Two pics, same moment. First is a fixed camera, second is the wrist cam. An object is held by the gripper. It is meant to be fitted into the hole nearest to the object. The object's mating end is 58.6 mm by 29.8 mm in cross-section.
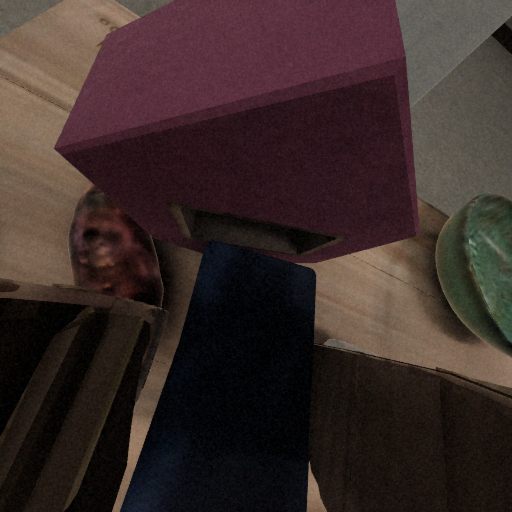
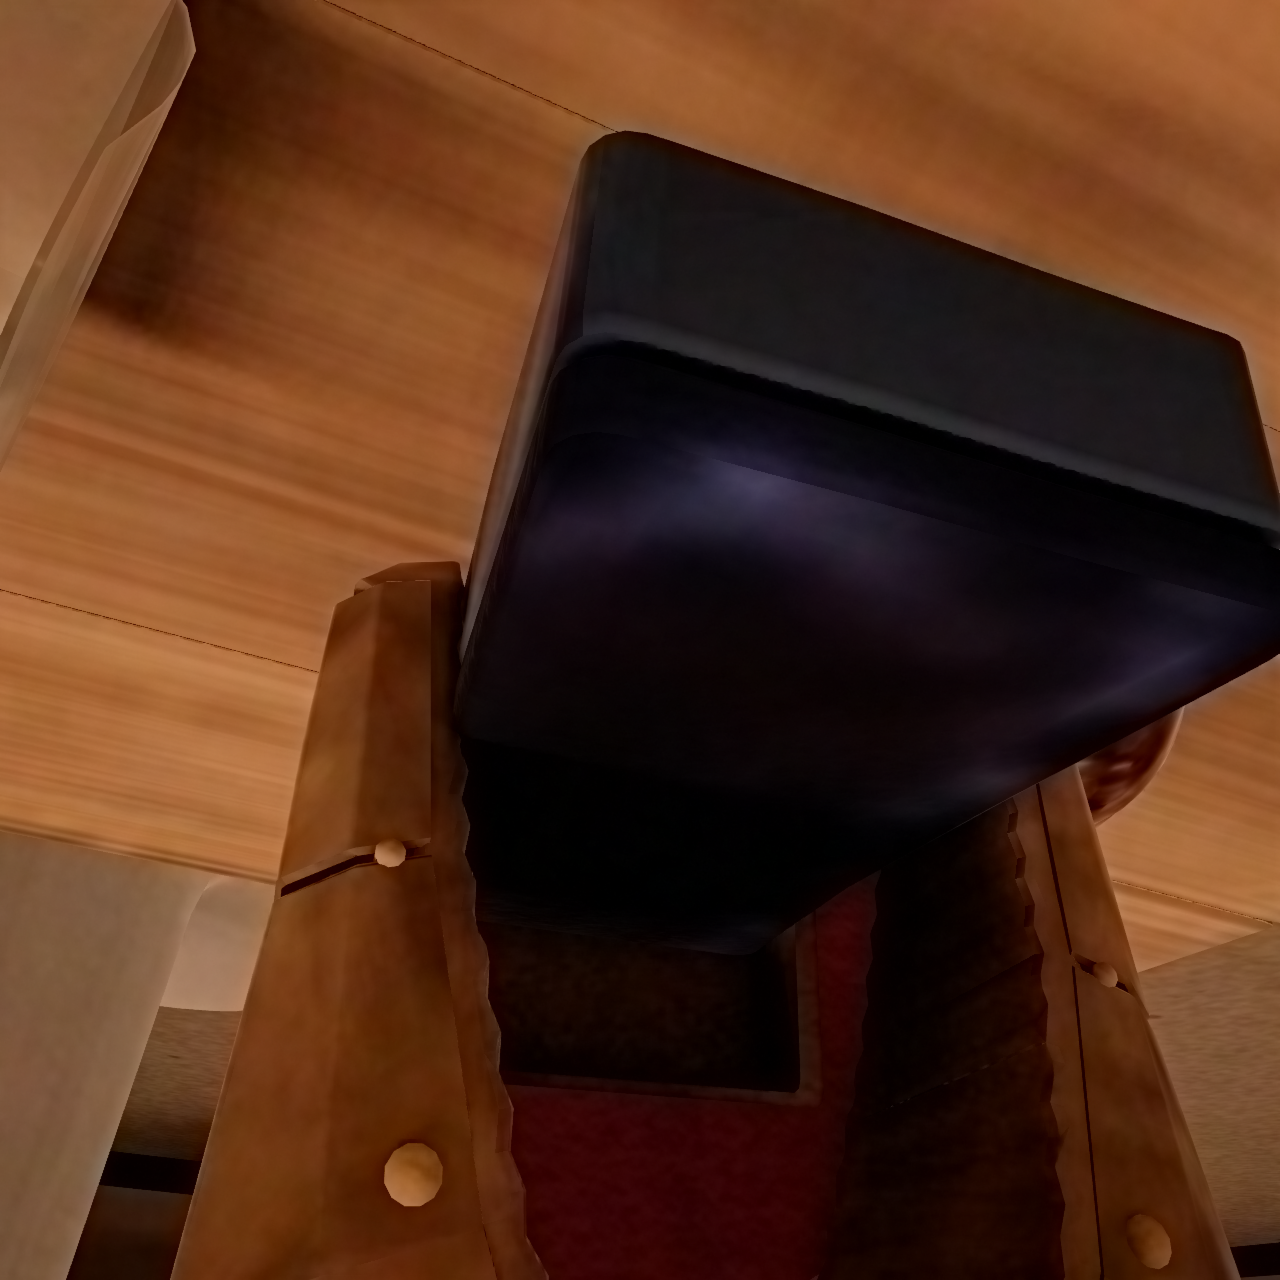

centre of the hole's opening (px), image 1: (256, 237)
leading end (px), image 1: (258, 261)
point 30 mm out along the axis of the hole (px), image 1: (250, 303)
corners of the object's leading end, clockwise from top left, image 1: (209, 237), (316, 268), (290, 277), (209, 255)
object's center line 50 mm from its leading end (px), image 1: (238, 360)
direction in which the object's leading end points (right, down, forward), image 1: [0.19, -0.92, 0.35]
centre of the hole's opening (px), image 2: (613, 972)
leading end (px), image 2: (588, 849)
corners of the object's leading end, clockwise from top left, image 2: (433, 741), (747, 793), (743, 958), (405, 913)
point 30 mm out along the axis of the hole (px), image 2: (640, 909)
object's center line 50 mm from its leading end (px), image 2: (677, 740)
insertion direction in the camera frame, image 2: [-0.15, 0.54, 0.83]
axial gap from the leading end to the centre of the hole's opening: 0.0074 m
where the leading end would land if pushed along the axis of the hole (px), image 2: (583, 866)
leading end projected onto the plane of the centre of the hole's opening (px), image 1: (259, 249)
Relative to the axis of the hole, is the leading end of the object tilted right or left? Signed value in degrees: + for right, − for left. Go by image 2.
-9
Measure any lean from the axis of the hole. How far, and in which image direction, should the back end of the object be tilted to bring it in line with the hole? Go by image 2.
9° to the left
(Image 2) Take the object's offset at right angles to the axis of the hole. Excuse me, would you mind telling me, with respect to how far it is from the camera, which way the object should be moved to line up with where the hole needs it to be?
Nearer the camera
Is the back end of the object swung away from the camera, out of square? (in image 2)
No
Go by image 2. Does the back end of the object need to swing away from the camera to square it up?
Yes
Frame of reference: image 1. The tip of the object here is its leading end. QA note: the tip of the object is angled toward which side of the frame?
Right
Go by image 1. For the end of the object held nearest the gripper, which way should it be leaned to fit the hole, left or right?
right
